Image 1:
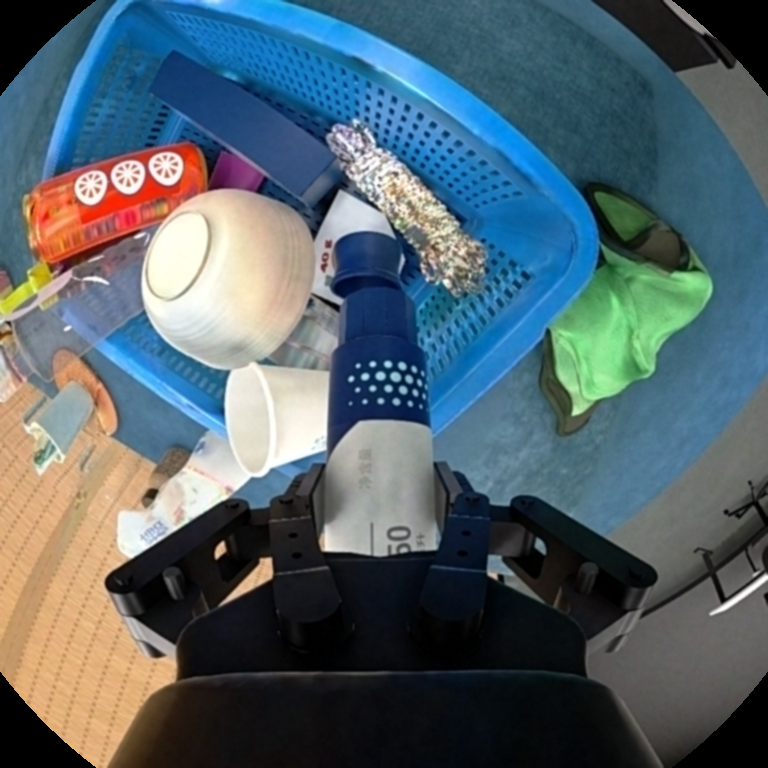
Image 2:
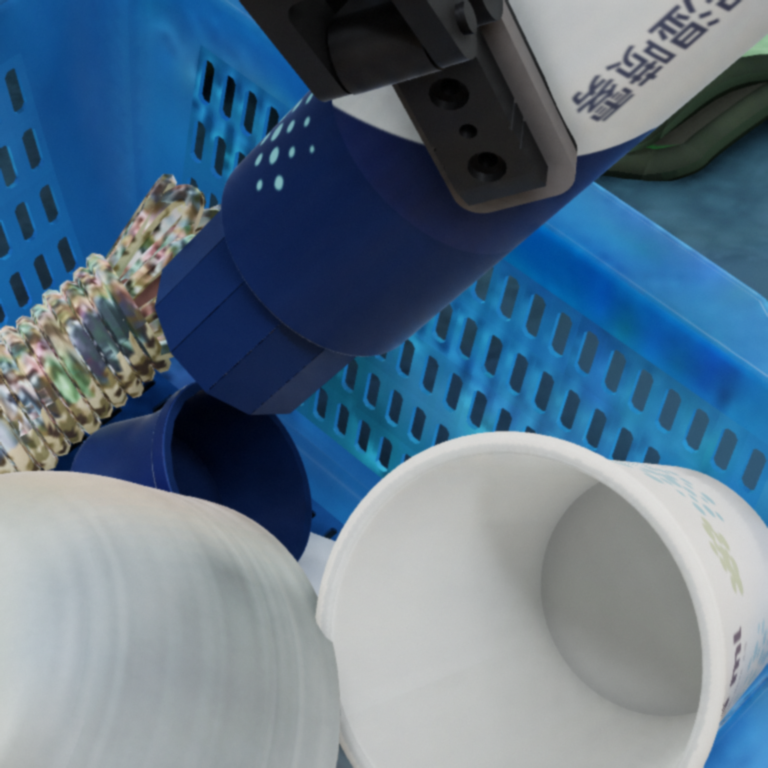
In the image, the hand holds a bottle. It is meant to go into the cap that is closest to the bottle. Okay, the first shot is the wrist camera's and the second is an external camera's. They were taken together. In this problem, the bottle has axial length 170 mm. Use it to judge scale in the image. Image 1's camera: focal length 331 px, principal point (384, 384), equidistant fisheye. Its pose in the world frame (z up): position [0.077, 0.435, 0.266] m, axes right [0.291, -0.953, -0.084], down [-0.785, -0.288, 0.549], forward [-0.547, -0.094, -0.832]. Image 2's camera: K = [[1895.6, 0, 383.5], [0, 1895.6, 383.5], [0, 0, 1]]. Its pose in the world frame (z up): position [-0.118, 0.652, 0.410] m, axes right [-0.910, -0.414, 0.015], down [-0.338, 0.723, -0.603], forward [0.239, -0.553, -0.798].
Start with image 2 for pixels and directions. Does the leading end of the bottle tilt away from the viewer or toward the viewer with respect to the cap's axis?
Away

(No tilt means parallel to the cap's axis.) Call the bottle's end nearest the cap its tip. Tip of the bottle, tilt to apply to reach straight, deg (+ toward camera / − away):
7°

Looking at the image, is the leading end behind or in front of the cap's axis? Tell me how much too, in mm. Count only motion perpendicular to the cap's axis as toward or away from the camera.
In front, 10 mm

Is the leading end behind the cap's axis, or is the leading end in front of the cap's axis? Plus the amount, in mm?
In front, 10 mm

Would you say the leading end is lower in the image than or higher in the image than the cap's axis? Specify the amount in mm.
Higher, 29 mm

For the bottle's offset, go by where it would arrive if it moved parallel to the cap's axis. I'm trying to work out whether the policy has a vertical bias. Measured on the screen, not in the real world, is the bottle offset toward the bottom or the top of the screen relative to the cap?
Top

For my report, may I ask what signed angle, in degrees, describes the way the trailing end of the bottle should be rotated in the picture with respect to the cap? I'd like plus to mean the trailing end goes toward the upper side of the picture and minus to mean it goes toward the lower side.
-12°

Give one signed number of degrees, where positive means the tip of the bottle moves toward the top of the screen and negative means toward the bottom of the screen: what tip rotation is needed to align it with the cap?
12

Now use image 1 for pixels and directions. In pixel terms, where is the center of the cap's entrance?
(366, 290)

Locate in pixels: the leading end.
(378, 309)

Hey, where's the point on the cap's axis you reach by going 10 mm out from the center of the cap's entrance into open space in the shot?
(365, 304)

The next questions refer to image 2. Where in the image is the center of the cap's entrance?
(240, 477)

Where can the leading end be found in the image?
(239, 331)

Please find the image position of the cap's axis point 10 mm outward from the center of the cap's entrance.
(272, 463)

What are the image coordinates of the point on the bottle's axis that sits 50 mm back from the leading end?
(377, 200)

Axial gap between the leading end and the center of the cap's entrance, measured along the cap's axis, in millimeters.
25 mm

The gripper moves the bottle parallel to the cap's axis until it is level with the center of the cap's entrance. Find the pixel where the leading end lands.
(157, 372)

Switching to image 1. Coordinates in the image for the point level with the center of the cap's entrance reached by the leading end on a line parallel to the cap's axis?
(379, 269)
